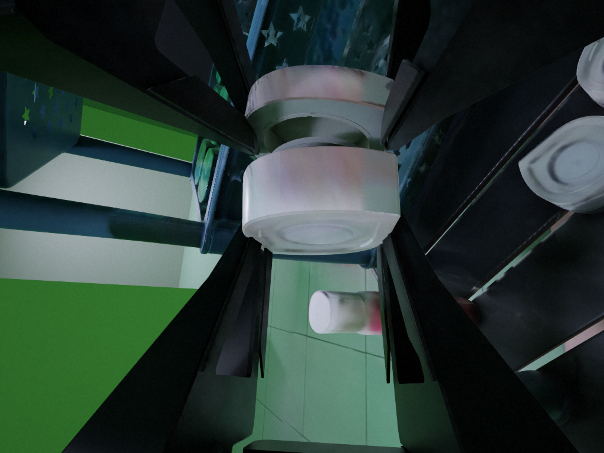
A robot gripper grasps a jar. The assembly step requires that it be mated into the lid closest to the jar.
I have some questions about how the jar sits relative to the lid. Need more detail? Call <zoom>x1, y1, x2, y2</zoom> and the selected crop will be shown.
<zoom>240, 90, 450, 300</zoom>
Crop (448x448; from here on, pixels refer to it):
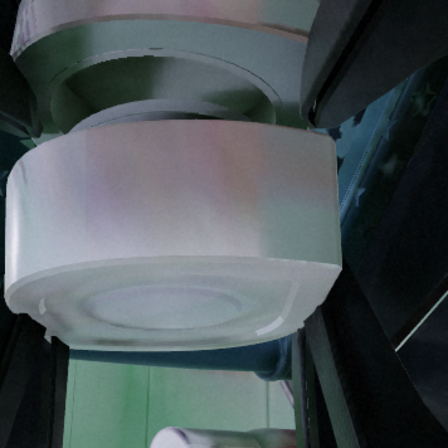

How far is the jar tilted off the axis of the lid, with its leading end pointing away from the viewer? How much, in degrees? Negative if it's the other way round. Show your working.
If it were straight, the jar would be seen about 65° from end-on
It's seen about 61° from end-on
Its rear end leans 65 - 61 = 4° toward the viewer, so its leading end points away from the viewer
Answer: 4

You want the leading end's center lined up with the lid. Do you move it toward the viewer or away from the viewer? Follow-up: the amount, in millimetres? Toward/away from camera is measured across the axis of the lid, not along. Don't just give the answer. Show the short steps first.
Leading end at [163, 158], lid at [161, 123]
Gap along the axis ≈ 5.3 mm
Pushed straight in, it lands at [165, 130]
Its miss has a component of 6.7 px away from the viewer
Scale that way ≈ 2.82 px/mm
Offset = 6.7 / 2.82 = 2.4 mm
Answer: Toward, 2.4 mm

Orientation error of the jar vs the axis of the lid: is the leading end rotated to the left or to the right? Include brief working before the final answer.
Leading end at [163, 158]
20 mm back along its center line: [165, 268]
If it were straight, that would be at [154, 270]
The difference has a component of 10.8 px to the right
At about 6.11 px/mm, that's 10.8 / 6.11 = 1.8 mm
Its rear end leans asin(1.8 / 20) = 5° that way, so its leading end points to the left
Answer: Left

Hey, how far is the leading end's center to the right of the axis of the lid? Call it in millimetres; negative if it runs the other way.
0.8

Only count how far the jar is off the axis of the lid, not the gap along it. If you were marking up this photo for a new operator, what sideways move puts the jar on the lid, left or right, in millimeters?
Left, 0.8 mm
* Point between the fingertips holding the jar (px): [170, 271]
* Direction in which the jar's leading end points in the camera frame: [0.00, -0.96, 0.30]
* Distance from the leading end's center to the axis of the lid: 2.5 mm
